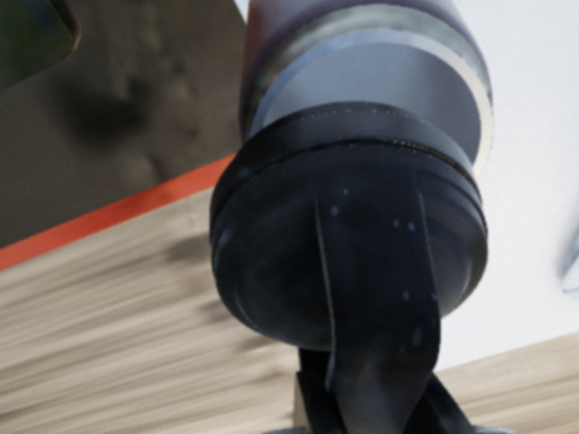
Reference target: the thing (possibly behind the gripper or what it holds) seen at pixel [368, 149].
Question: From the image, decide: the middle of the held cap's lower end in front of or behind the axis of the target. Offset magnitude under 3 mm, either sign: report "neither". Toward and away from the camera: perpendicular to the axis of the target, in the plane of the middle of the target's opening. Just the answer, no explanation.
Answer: neither
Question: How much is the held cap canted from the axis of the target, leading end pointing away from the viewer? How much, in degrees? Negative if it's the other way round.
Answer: -14
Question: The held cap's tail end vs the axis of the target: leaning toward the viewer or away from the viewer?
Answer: Away
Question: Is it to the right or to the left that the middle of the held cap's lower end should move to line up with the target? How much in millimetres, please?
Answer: Right, 11.5 mm
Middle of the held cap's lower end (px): (337, 192)
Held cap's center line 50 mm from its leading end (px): (356, 334)
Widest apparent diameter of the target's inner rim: 225 px
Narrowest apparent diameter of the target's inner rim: 190 px
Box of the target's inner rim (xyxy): [259, 41, 481, 236]
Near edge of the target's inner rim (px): (353, 44)
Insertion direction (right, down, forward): [0.04, -0.64, 0.76]
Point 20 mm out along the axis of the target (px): (375, 182)
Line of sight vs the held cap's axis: 47°
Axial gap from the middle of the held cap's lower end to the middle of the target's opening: 20.6 mm
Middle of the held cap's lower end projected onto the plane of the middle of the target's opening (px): (333, 158)
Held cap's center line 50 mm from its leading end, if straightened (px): (351, 304)
